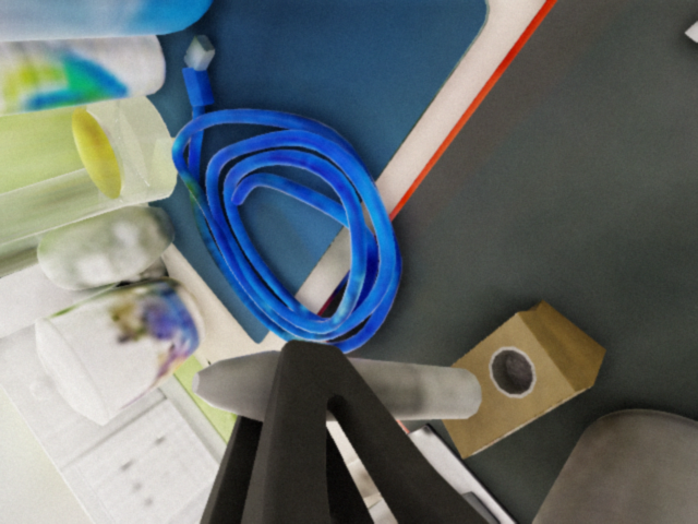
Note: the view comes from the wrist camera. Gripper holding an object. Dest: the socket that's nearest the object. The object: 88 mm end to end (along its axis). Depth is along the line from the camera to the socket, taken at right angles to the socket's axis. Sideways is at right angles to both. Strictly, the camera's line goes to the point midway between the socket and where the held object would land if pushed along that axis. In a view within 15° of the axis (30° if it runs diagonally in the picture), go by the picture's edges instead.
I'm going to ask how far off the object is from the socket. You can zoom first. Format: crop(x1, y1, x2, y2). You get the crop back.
crop(300, 244, 580, 524)
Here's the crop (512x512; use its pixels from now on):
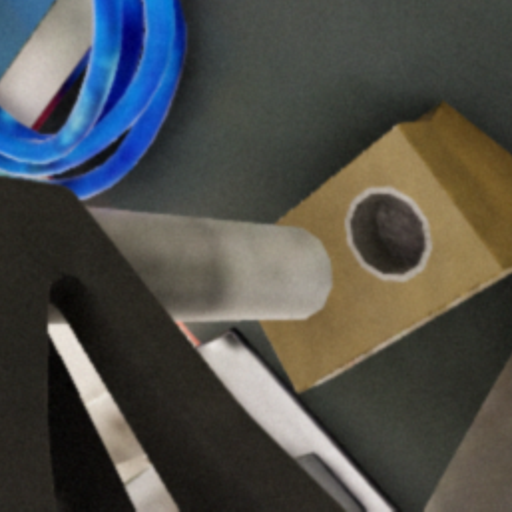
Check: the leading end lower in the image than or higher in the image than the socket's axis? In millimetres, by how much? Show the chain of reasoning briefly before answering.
Leading end at [301, 272], socket at [386, 233]
Gap along the axis ≈ 29.2 mm
Pushed straight in, it lands at [387, 248]
Its miss has a component of 14.8 px down in the image
Scale that way ≈ 5.3 px/mm
Offset = 14.8 / 5.3 = 2.8 mm
So: 2.8 mm lower
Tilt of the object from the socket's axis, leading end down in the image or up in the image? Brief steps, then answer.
Leading end at [301, 272]
30 mm back along its center line: [183, 267]
If it were straight, that would be at [184, 304]
The difference has a component of 35.8 px up in the image
At about 6.92 px/mm, that's 35.8 / 6.92 = 5.2 mm
Its back end leans asin(5.2 / 30) = 10° that way, so its leading end points down in the image
So: down
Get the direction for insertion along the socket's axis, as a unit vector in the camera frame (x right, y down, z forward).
[0.77, 0.04, 0.63]
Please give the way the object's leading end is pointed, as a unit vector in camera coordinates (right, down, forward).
[0.77, 0.21, 0.60]
